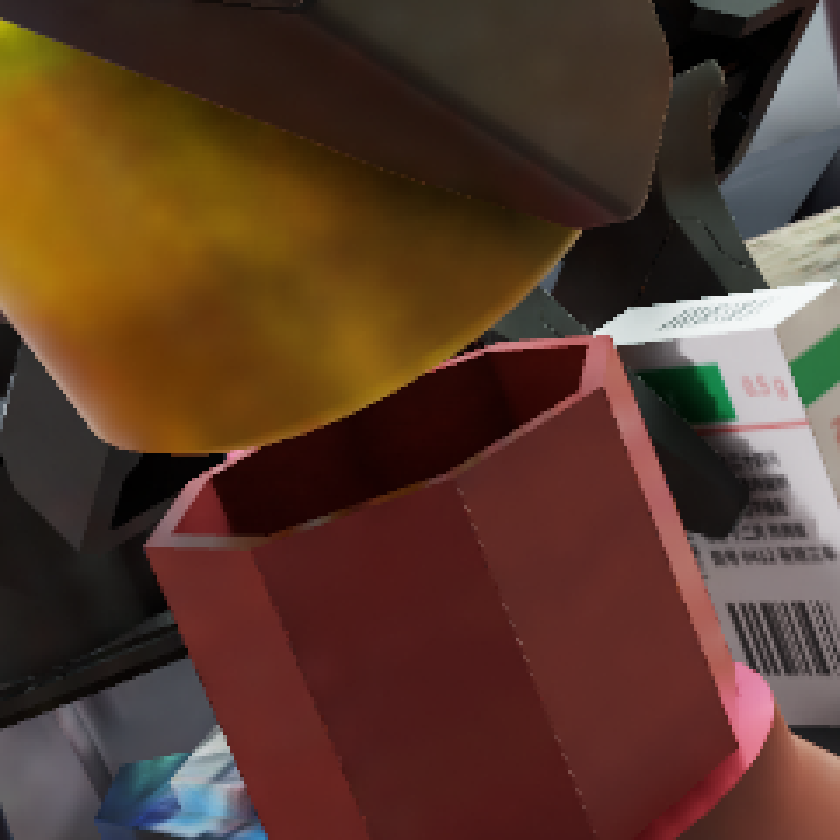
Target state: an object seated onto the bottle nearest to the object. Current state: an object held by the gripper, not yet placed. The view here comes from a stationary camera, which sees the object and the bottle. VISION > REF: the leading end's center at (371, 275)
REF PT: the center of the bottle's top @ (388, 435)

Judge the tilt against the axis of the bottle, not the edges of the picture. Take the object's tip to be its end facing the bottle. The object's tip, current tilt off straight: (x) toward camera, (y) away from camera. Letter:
y
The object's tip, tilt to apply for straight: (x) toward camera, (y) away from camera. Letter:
x
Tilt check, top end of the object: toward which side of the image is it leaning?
Left
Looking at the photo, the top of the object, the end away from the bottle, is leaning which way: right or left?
left
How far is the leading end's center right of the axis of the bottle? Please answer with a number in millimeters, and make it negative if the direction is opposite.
2.4
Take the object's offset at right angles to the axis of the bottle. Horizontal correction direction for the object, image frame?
left
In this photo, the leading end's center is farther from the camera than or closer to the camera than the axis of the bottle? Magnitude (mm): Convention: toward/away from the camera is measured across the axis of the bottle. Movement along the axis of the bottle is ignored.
0.8 mm farther
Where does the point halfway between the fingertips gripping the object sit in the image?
(351, 226)
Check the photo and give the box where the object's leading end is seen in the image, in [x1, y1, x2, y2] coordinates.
[112, 108, 628, 472]
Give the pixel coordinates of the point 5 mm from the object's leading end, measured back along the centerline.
(327, 207)
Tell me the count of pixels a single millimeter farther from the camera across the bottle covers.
4.1
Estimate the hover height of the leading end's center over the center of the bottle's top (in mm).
9.0
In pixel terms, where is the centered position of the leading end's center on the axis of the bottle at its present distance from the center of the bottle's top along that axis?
(331, 293)
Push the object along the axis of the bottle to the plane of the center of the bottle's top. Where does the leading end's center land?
(426, 415)
